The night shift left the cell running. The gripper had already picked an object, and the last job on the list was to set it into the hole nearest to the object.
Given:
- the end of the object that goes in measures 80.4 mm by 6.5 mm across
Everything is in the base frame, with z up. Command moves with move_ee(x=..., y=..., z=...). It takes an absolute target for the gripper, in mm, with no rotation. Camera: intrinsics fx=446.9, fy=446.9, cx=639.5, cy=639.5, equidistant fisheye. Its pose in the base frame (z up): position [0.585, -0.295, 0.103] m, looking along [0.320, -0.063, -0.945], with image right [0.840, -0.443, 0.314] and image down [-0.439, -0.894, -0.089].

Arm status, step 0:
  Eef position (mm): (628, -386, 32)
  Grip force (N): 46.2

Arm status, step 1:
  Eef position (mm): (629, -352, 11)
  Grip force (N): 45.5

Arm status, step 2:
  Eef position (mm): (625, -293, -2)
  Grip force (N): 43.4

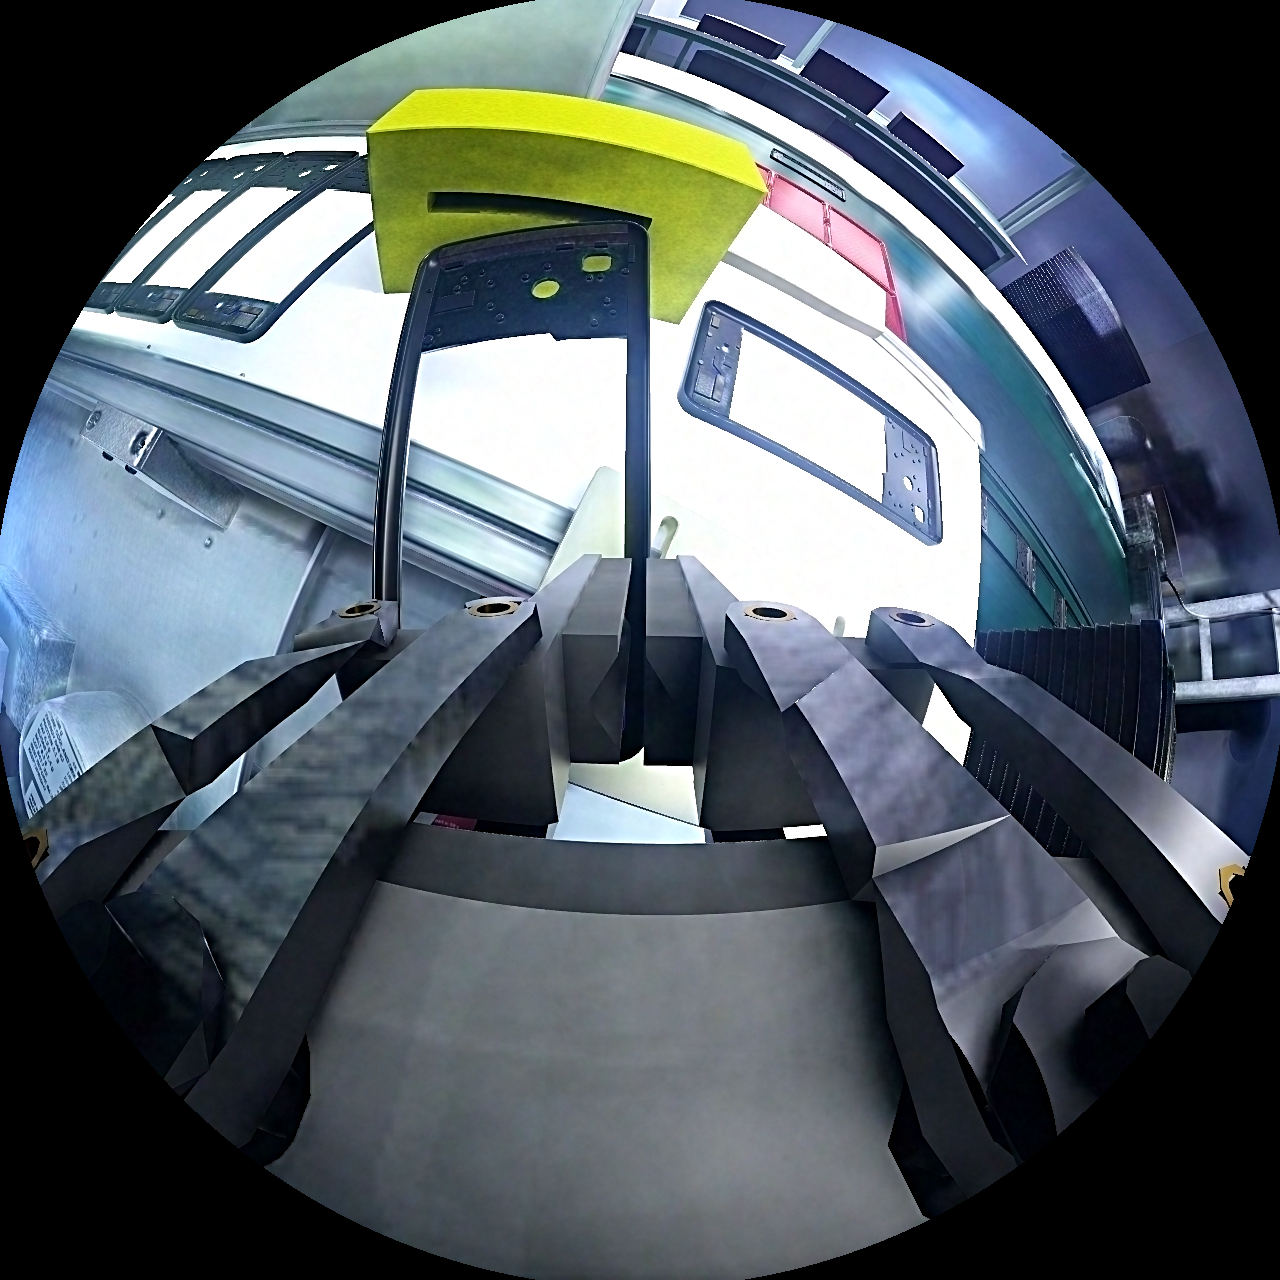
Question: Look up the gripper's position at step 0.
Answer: (628, -386, 32)
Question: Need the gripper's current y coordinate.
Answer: -293 mm
